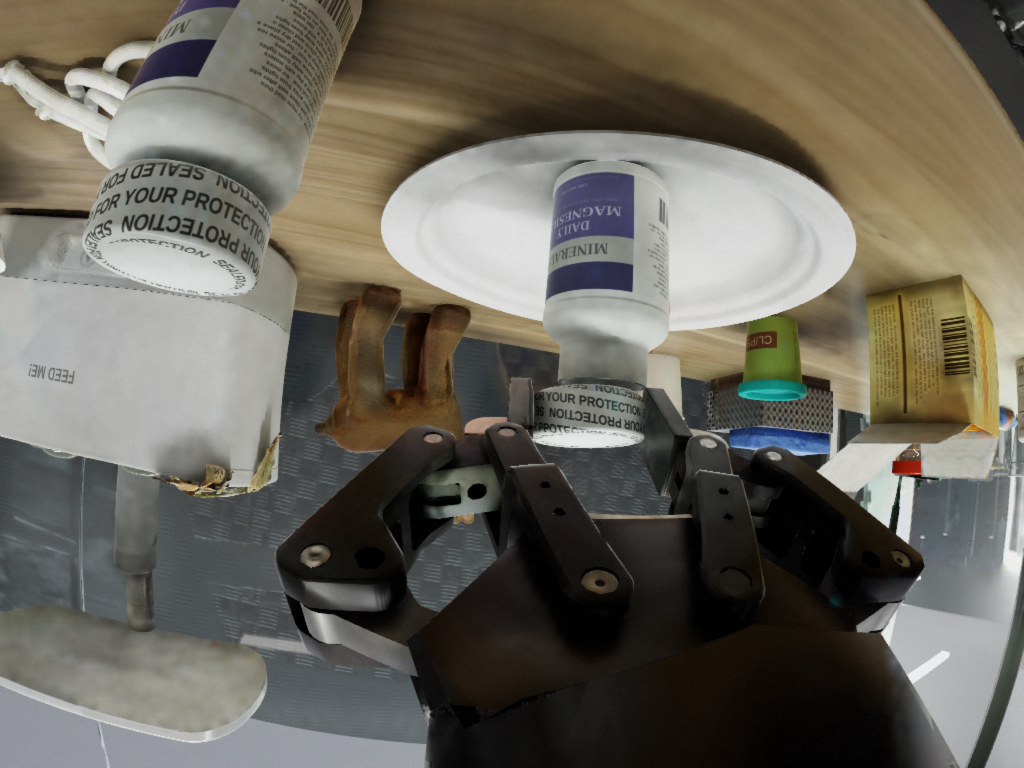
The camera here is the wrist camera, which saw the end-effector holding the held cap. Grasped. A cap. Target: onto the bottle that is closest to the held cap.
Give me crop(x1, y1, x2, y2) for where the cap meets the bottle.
crop(490, 320, 690, 520)
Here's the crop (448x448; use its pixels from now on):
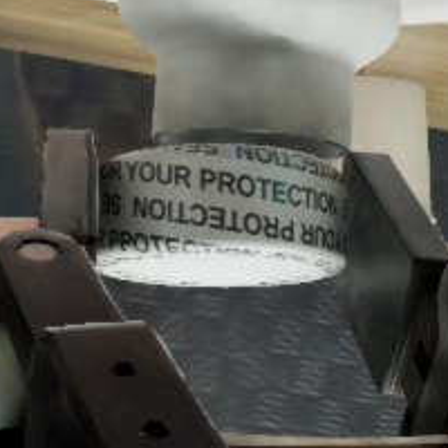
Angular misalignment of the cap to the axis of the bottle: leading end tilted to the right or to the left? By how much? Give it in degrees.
left, 4°
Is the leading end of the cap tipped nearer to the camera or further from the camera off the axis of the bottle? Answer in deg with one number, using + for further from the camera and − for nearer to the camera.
6
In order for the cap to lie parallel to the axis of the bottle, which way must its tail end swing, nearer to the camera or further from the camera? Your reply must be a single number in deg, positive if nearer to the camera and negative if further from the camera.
-6
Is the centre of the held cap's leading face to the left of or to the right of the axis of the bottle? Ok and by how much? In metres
left, 0.0050 m
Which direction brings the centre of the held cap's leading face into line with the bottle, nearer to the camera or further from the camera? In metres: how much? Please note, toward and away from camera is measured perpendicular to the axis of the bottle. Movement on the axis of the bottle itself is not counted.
Unclear from this view: probably between 0.0030 m further and 0.0130 m further. A closer look or another angle would help.
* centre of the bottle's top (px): (251, 147)
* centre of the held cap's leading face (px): (217, 173)
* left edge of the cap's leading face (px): (92, 172)
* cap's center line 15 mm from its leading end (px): (216, 269)
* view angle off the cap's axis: 77°
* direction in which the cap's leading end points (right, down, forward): [0.04, -0.97, 0.25]
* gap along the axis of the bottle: 0.0052 m
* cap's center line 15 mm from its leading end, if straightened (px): (209, 270)
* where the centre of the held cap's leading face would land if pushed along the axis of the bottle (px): (220, 139)
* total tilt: 7°
